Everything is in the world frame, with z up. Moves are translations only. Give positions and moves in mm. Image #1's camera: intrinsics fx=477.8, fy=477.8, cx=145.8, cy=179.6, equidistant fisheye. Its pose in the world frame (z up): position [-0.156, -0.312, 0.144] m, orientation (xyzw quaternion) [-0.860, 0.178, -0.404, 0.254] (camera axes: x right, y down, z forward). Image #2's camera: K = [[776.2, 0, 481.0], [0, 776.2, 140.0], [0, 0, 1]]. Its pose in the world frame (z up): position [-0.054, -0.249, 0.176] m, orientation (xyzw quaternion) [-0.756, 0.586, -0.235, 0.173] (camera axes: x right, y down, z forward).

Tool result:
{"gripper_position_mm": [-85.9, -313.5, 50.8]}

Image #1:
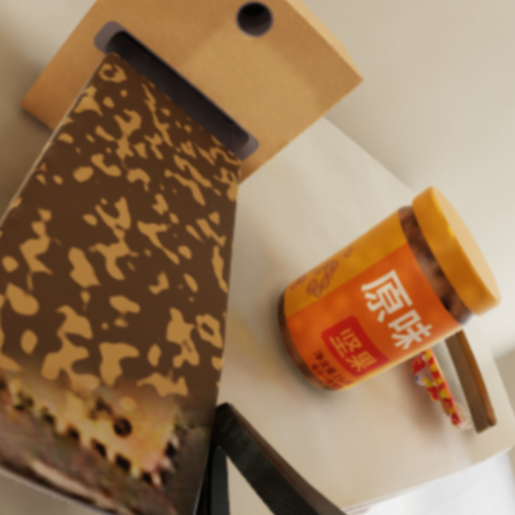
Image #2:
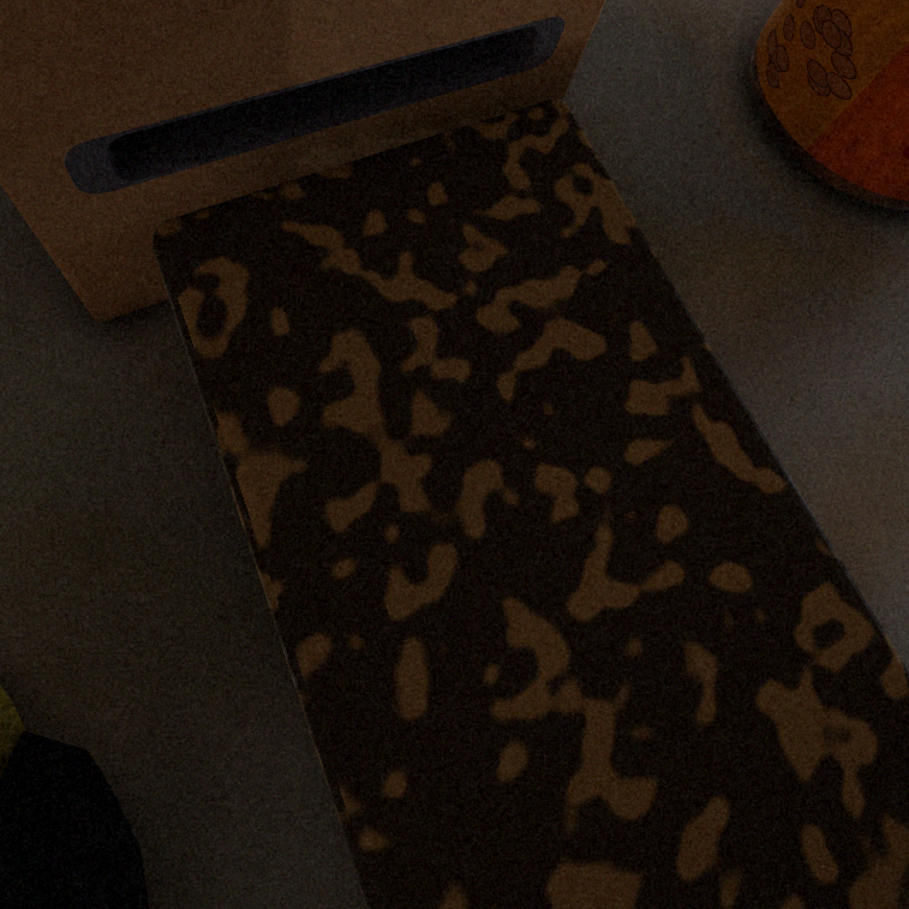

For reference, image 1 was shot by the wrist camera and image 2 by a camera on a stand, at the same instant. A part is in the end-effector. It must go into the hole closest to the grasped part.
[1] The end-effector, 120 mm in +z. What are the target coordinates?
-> [-85.9, -313.5, 170.8]

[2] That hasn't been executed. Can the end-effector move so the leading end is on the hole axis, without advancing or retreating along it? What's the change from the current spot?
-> [-0.9, 1.1, 4.0]
